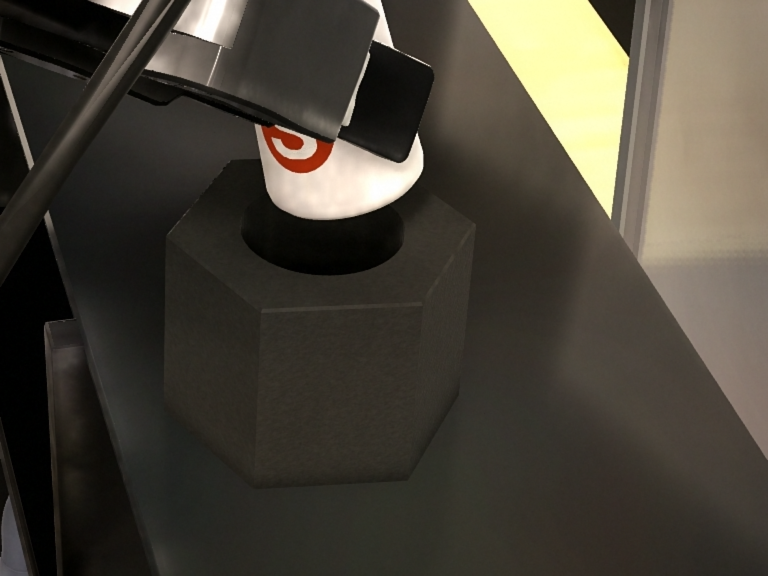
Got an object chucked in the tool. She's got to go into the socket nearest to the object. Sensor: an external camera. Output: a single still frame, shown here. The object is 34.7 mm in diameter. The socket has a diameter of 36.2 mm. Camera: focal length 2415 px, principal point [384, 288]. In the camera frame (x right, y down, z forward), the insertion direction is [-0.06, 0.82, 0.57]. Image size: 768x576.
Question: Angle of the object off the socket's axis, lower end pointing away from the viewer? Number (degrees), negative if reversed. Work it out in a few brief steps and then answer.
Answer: Lower end at [348, 185]
10 mm back along its center line: [338, 144]
If it were straight, that would be at [350, 145]
The difference has a component of 1.7 px away from the viewer
At about 2.45 px/mm, that's 1.7 / 2.45 = 0.7 mm
Its top leans asin(0.7 / 10) = 4° that way, so its lower end points toward the viewer
Answer: -4

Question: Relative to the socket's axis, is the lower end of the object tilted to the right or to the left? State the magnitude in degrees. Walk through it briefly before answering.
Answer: Lower end at [348, 185]
10 mm back along its center line: [338, 144]
If it were straight, that would be at [350, 145]
The difference has a component of 11.9 px to the left
At about 4.66 px/mm, that's 11.9 / 4.66 = 2.6 mm
Its top leans asin(2.6 / 10) = 15° that way, so its lower end points to the right
Answer: Right, 15°

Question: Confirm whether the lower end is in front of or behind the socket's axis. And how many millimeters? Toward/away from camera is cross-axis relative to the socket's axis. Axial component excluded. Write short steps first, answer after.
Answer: Lower end at [348, 185], socket at [322, 228]
Gap along the axis ≈ 9.7 mm
Pushed straight in, it lands at [345, 222]
Its miss has a component of 7.2 px away from the viewer
Scale that way ≈ 2.53 px/mm
Offset = 7.2 / 2.53 = 2.8 mm
Answer: Behind, 2.8 mm
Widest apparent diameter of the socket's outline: 166 px
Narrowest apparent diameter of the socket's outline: 91 px
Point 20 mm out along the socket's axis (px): [327, 150]
